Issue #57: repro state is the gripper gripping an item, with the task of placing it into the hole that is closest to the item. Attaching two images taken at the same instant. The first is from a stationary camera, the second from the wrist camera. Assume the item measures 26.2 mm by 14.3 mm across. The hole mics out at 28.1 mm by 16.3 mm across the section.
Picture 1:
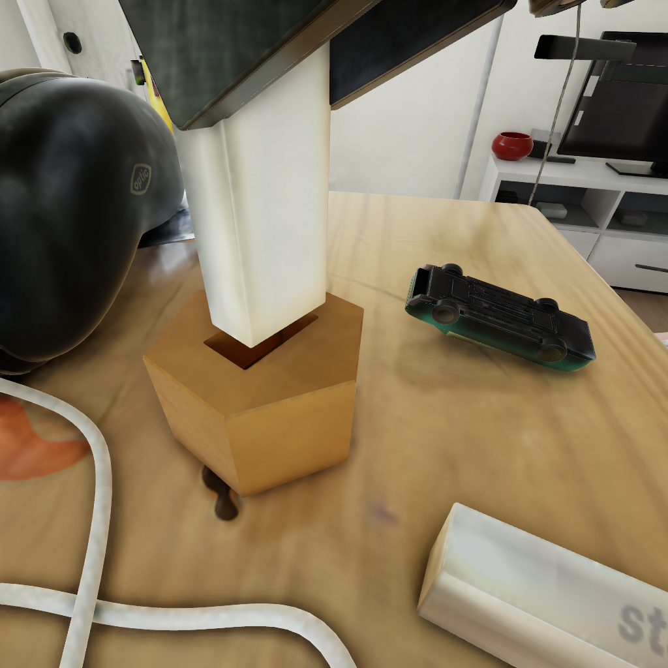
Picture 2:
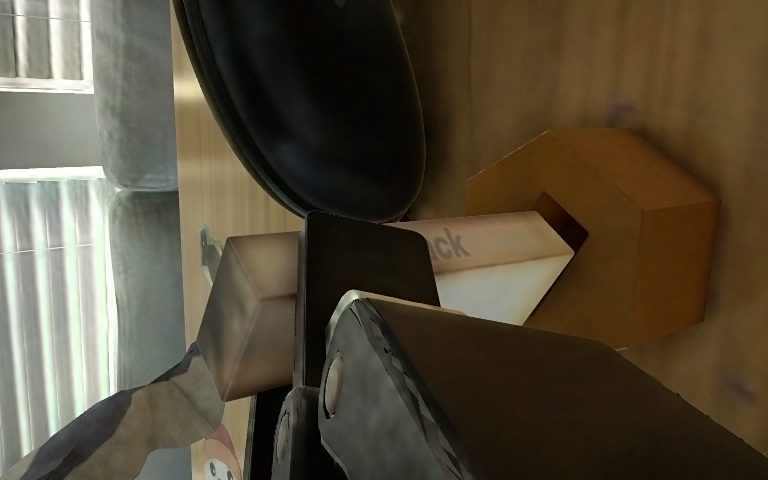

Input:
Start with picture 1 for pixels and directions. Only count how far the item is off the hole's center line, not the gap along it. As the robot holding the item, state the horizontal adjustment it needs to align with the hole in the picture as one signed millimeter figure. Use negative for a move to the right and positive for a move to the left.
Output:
+2.5 mm
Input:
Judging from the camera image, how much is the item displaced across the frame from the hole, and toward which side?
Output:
2.5 mm toward the right
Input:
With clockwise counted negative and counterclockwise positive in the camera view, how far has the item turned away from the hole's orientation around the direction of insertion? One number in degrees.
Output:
-2°
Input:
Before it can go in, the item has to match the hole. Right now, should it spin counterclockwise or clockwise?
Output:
counterclockwise
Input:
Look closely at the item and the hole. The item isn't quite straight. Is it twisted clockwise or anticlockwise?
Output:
clockwise
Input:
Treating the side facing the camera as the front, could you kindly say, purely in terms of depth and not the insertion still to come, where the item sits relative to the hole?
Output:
In front of it
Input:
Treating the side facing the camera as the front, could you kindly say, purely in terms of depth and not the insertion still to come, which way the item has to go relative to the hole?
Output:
Toward the back
